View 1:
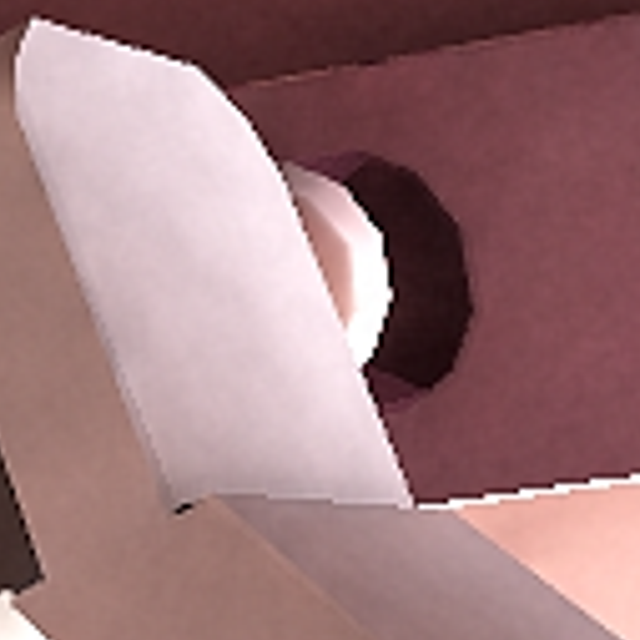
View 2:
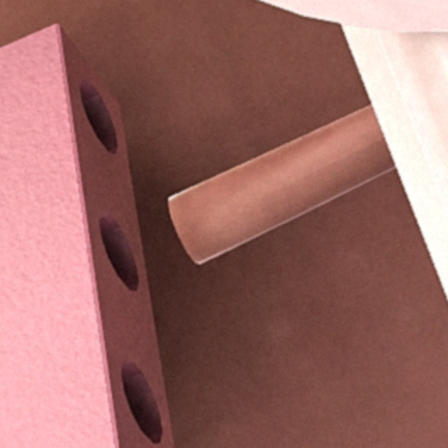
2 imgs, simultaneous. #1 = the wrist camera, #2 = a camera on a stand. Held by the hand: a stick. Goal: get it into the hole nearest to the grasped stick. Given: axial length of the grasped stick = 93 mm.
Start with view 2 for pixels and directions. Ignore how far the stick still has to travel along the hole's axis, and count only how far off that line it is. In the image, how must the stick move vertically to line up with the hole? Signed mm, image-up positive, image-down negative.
+0.7 mm
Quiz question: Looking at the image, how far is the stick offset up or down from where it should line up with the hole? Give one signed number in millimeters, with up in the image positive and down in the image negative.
-0.7 mm
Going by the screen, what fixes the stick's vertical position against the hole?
Bring it higher
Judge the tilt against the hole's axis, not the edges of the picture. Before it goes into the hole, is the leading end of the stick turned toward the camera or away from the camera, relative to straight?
toward
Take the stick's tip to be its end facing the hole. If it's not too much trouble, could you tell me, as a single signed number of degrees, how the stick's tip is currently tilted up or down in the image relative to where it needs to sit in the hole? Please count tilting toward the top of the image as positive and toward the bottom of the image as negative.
-2.4°
